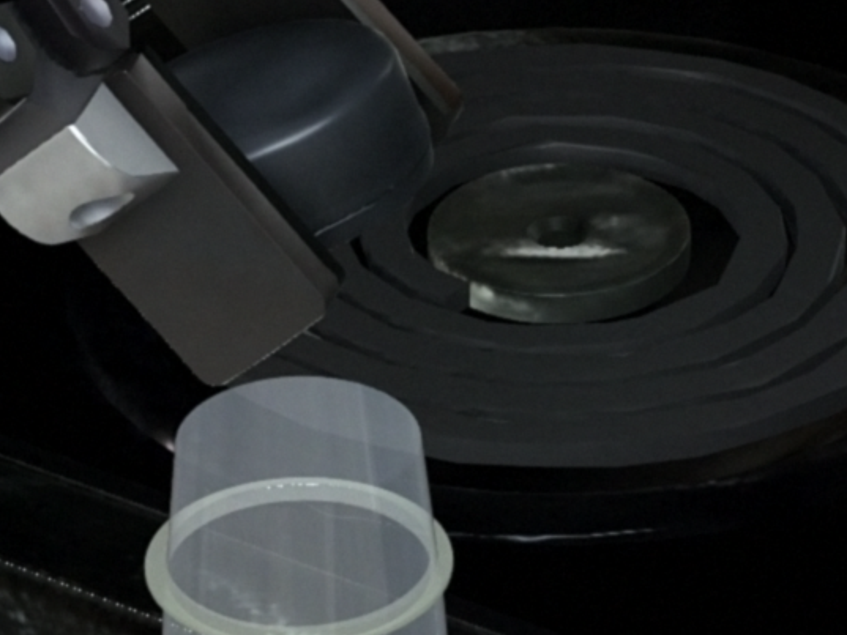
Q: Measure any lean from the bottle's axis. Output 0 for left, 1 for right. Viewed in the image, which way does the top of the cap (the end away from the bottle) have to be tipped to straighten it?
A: 1
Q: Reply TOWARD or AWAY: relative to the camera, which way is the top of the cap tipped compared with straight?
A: AWAY
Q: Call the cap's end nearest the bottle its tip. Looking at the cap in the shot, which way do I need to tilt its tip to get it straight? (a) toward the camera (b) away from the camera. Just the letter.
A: b
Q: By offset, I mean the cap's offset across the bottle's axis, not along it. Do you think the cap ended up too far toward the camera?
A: Yes
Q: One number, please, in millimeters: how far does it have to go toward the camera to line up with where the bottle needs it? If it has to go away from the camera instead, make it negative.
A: -2.6 mm
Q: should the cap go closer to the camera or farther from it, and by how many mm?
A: farther from the camera, 2.6 mm
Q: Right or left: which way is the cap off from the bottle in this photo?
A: It's off to the left.
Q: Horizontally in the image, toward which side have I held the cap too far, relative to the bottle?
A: The left.
